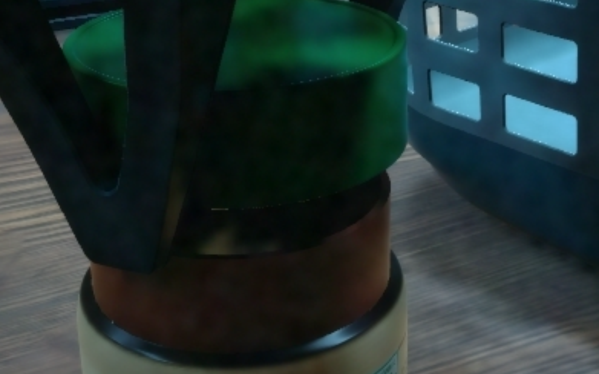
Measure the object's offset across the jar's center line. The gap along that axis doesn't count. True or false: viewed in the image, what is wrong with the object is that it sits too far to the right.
True

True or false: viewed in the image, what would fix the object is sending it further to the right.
False

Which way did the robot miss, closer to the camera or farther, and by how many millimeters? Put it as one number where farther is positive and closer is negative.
+6 mm

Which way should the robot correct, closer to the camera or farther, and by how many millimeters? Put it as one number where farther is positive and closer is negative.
-6 mm
